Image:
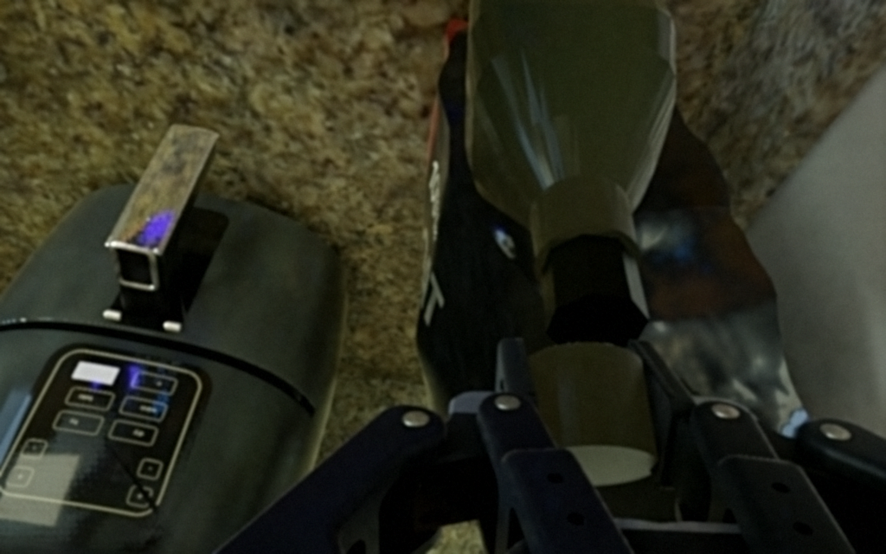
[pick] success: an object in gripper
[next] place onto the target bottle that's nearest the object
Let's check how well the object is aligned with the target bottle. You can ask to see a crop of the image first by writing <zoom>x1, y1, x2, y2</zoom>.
<zoom>410, 254, 710, 554</zoom>
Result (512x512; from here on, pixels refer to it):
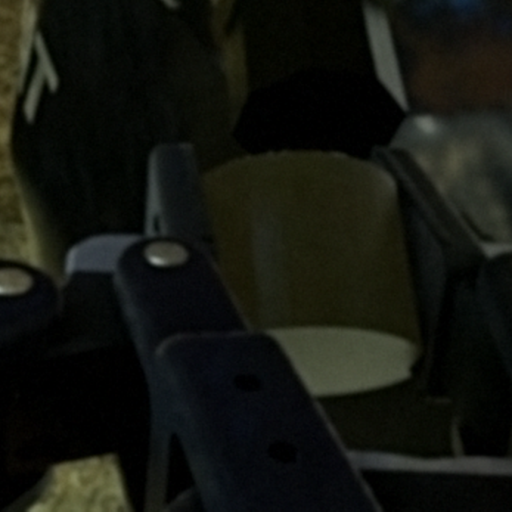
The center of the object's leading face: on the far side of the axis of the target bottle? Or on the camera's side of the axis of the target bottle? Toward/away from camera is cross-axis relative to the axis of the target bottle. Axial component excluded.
Far side
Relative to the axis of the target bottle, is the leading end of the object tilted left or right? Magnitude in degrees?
Right, 1°
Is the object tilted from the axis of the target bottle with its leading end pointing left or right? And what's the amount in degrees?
Right, 1°
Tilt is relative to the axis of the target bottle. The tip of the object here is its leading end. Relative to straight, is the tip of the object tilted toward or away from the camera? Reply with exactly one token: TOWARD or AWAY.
TOWARD
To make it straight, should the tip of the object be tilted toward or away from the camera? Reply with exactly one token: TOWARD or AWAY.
AWAY
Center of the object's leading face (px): [287, 197]
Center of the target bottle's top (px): [318, 124]
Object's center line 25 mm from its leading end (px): [304, 361]
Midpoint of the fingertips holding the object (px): [273, 198]
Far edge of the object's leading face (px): [295, 238]
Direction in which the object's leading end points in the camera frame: [0.04, -0.83, 0.56]
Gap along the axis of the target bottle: 9.3 mm
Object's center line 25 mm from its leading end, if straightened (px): [306, 350]
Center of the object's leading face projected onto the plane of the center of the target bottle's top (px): [281, 149]
